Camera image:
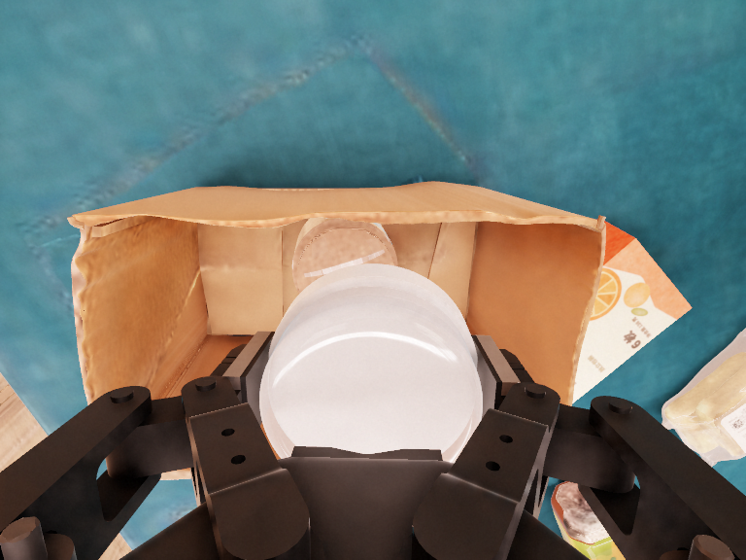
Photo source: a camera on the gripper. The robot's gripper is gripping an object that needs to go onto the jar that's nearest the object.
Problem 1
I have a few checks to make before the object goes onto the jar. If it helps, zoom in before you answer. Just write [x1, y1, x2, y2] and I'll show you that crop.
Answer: [180, 130, 610, 560]
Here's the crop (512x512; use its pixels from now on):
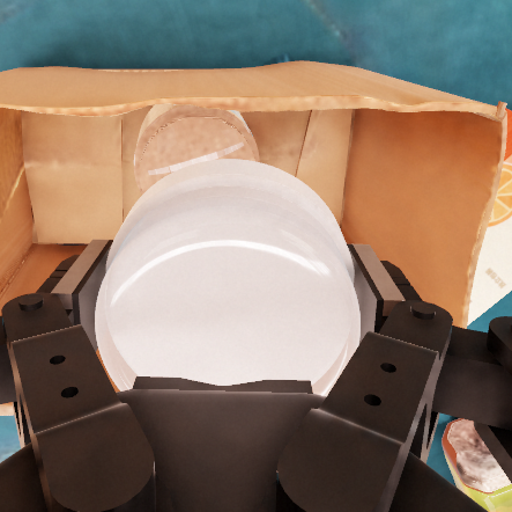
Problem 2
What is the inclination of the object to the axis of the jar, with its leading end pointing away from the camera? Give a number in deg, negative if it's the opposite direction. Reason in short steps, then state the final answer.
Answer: Leading end at (230, 268)
30 mm back along its center line: (227, 328)
If it were straight, that would be at (243, 330)
The difference has a component of 4.4 px towards the camera
At about 3.28 px/mm, that's 4.4 / 3.28 = 1.3 mm
Its back end leans asin(1.3 / 30) = 2° that way, so its leading end points away from the camera
Final answer: 2
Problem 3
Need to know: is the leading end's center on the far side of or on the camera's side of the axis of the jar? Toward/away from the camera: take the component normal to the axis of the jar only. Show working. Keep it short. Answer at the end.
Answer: Leading end at (230, 268), jar at (198, 175)
Gap along the axis ≈ 110.1 mm
Pushed straight on, it lands at (207, 158)
Its miss has a component of 15.9 px towards the camera
Scale that way ≈ 1.83 px/mm
Offset = 15.9 / 1.83 = 8.7 mm
Final answer: Camera's side
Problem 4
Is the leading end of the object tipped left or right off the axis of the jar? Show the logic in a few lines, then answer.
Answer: Leading end at (230, 268)
30 mm back along its center line: (227, 328)
If it were straight, that would be at (243, 330)
The difference has a component of 16.0 px left
At about 3.98 px/mm, that's 16.0 / 3.98 = 4.0 mm
Its back end leans asin(4.0 / 30) = 8° that way, so its leading end points right
Final answer: Right
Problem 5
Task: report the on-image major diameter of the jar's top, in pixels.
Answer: 117 px
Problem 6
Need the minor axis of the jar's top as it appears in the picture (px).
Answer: 110 px
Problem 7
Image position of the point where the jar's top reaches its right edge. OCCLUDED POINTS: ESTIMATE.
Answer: (256, 165)
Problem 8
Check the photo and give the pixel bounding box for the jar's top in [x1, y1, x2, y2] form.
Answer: [139, 118, 256, 228]
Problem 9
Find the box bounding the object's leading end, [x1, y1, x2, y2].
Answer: [116, 158, 346, 363]
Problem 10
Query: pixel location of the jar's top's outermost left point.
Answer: (140, 186)
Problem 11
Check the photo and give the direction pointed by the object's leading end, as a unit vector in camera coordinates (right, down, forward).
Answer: [0.03, -0.33, 0.94]
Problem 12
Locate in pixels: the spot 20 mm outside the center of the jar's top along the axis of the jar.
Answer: (201, 189)
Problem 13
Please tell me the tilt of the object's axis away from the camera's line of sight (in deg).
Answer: 29°
